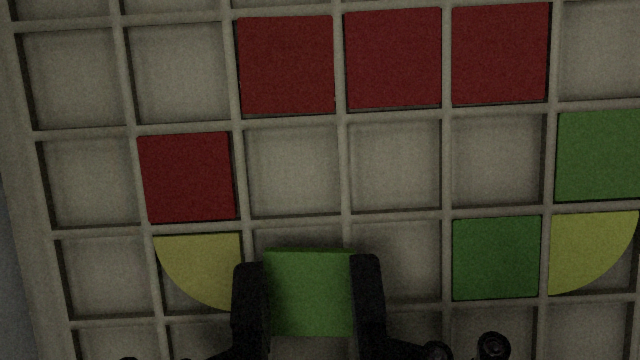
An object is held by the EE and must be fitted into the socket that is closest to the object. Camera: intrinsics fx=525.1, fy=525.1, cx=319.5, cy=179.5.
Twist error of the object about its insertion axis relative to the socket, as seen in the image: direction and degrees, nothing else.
clockwise 5°
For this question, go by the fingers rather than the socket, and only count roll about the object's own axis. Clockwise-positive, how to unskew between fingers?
-6°
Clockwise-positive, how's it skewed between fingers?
+6°
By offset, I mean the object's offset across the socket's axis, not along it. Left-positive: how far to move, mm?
3.1 mm
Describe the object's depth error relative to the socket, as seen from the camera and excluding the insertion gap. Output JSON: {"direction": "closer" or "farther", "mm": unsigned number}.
{"direction": "farther", "mm": 2.9}
